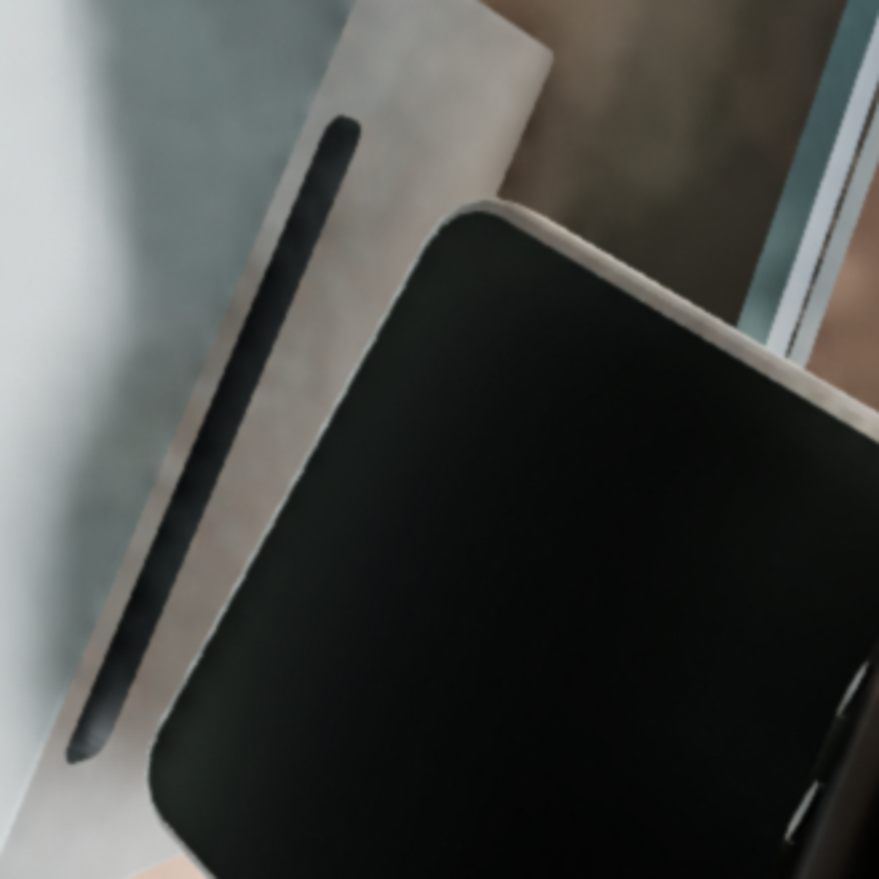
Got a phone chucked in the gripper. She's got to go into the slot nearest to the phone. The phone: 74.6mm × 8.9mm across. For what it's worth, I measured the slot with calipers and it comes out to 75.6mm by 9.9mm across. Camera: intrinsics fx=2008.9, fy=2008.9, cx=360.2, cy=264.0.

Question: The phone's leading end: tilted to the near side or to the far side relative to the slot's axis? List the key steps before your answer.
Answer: If it were straight, the phone would be seen about 71° from end-on
It's seen about 49° from end-on
Its back end leans 71 - 49 = 22° to the near side, so its leading end points to the far side
Answer: Far side
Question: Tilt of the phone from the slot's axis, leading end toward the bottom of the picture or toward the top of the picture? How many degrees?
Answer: Up, 10 degrees
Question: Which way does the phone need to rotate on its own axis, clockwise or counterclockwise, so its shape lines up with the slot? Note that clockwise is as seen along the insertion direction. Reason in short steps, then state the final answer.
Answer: Across its leading end, its midline runs from [158, 762] to [462, 210]
Matched to the slot, that would run from [164, 763] to [456, 207]
So it's rolled about 2° clockwise
Answer: Counterclockwise
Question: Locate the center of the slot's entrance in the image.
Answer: [213, 443]
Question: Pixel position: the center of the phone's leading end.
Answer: [307, 490]
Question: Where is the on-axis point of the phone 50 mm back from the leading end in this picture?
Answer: [638, 764]
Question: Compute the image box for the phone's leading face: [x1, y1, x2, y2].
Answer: [130, 198, 486, 765]
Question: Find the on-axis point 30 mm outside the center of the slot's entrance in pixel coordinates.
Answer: [456, 565]
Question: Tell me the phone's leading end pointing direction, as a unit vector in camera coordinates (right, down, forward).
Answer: [-0.60, -0.40, 0.69]
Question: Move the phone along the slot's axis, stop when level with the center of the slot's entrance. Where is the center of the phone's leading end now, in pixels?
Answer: [214, 443]
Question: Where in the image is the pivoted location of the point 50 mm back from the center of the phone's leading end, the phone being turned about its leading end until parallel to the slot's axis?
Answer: [744, 710]
